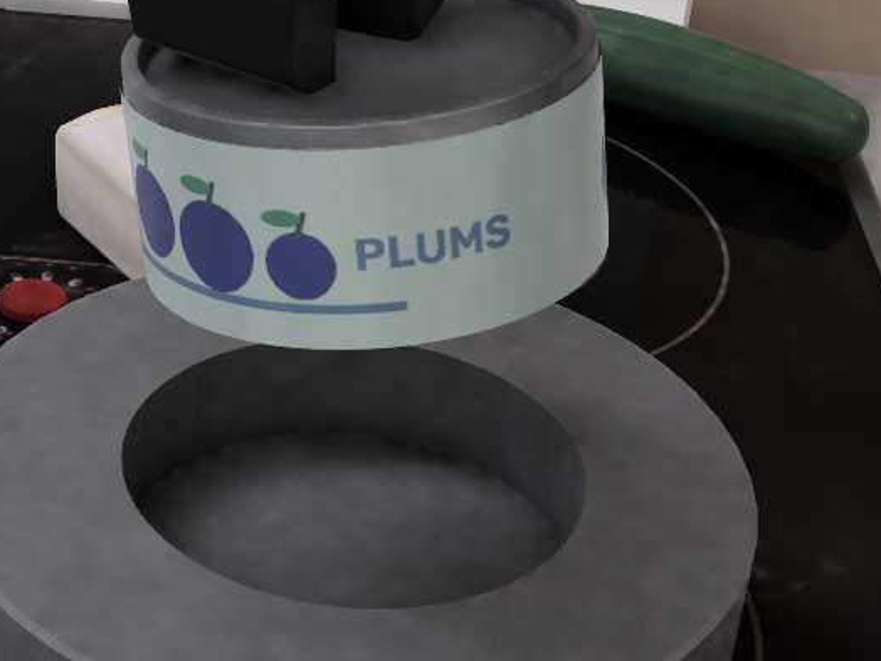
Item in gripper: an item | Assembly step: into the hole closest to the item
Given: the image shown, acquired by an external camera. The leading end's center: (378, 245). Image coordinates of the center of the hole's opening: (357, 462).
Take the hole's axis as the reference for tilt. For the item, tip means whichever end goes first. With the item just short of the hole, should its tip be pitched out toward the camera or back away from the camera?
Back away from the camera

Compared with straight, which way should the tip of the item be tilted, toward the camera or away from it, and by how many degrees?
Away from the camera, 5.8°

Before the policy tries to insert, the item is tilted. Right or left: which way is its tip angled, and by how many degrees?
Right, 9.7 degrees

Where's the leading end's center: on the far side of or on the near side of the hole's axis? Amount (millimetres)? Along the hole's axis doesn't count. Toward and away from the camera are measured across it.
4 mm to the far side

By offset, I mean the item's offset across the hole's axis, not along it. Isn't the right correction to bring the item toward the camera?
Yes
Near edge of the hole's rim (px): (342, 607)
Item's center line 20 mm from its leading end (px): (366, 109)
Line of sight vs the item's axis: 66.0°
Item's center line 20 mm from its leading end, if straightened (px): (391, 116)
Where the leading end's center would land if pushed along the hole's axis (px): (358, 447)
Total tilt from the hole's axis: 11.3°
